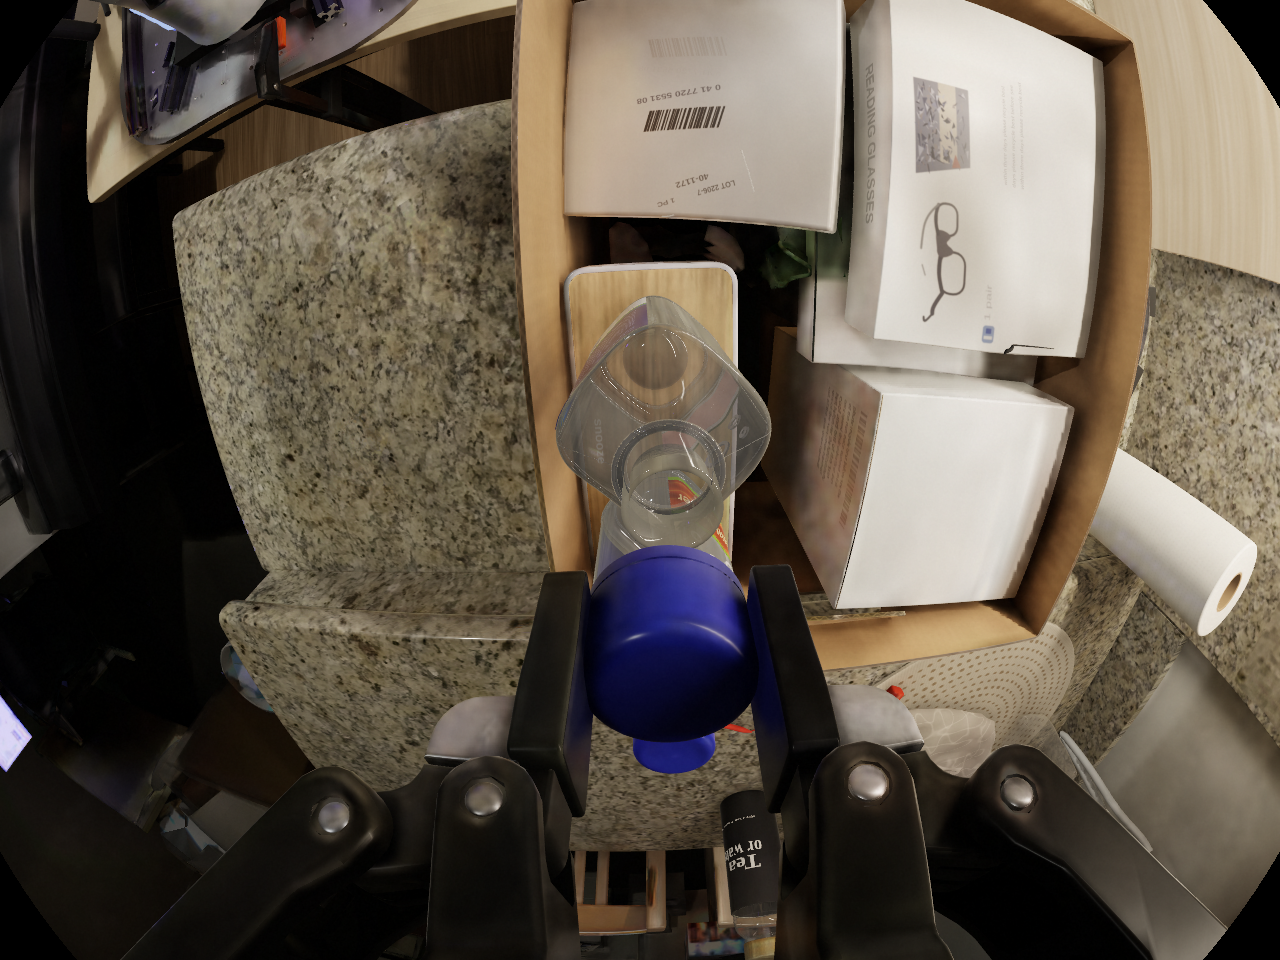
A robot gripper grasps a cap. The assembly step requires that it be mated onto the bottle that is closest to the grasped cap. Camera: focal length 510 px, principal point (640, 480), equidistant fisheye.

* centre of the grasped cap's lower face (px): (666, 611)
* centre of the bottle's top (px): (672, 510)
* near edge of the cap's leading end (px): (660, 544)
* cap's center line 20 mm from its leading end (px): (669, 686)
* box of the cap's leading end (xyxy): [587, 543, 744, 666]
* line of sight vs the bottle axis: 29°
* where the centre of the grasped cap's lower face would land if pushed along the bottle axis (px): (661, 524)
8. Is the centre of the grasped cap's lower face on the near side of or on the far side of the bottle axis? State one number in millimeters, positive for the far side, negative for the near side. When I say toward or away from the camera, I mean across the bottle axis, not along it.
3.6
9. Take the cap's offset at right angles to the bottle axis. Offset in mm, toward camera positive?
-3.6 mm
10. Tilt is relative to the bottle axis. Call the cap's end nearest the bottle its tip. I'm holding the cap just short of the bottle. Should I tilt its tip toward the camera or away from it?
Toward the camera.
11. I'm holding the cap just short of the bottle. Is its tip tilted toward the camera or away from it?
Away from the camera.
